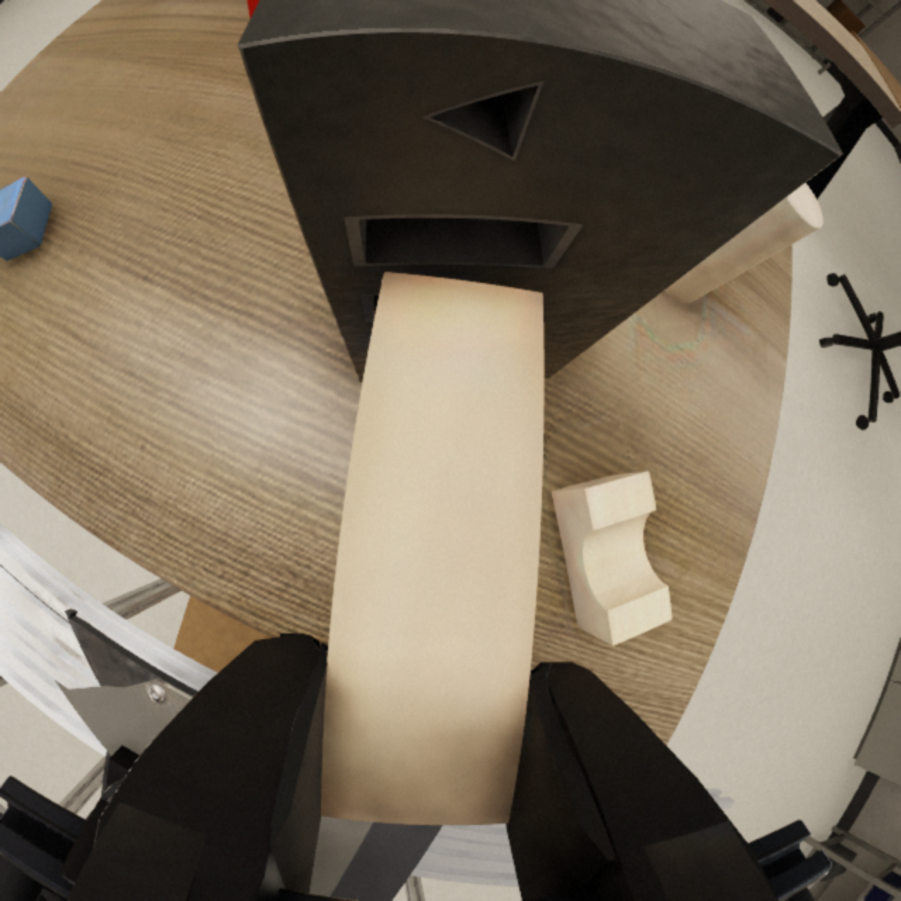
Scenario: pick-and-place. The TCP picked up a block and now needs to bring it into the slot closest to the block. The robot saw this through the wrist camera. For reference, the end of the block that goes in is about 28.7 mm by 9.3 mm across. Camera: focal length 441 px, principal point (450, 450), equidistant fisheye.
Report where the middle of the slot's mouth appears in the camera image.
(462, 242)
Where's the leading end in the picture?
(463, 282)
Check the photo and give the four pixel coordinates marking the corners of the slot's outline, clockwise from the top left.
(358, 219), (570, 225), (544, 265), (365, 263)
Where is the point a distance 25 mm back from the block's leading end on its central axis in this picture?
(451, 413)
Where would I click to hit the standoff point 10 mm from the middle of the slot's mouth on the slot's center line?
(465, 292)
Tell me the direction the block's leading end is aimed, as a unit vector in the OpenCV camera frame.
[0.09, -0.97, 0.21]
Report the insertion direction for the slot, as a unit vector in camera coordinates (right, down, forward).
[-0.05, -1.00, 0.08]
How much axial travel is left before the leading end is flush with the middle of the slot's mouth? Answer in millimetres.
5 mm
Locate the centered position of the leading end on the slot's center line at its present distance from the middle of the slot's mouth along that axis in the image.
(463, 267)
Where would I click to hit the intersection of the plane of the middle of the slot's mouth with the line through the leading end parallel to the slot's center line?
(462, 258)
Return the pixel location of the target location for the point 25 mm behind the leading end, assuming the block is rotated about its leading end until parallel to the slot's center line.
(472, 418)
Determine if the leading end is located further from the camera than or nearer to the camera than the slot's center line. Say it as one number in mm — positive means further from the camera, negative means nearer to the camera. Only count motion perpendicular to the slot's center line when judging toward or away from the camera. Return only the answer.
6
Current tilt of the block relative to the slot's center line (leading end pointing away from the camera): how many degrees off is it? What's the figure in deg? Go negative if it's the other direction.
8
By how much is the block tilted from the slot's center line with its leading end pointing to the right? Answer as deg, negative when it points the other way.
8
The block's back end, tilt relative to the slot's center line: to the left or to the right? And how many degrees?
8 deg left
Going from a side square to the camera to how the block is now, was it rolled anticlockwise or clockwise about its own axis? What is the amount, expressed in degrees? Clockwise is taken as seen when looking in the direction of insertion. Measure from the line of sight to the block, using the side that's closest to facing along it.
5 deg clockwise
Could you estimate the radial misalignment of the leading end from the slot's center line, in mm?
6
